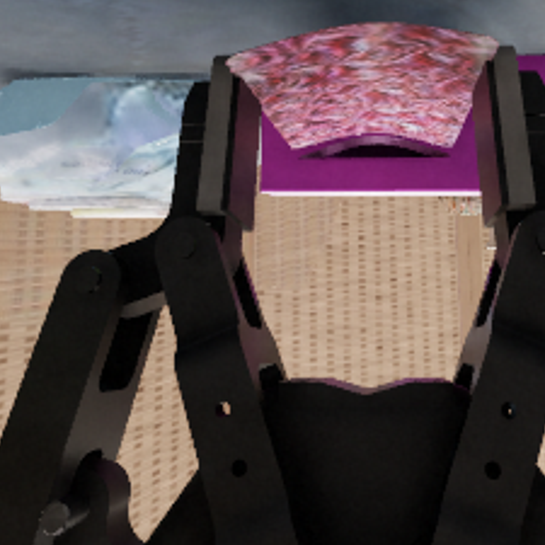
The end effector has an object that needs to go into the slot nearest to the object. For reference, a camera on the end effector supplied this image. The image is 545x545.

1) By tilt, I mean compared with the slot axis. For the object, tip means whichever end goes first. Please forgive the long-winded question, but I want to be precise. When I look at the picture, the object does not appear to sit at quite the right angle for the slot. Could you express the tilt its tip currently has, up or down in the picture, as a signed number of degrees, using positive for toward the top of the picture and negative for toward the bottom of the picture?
-6°
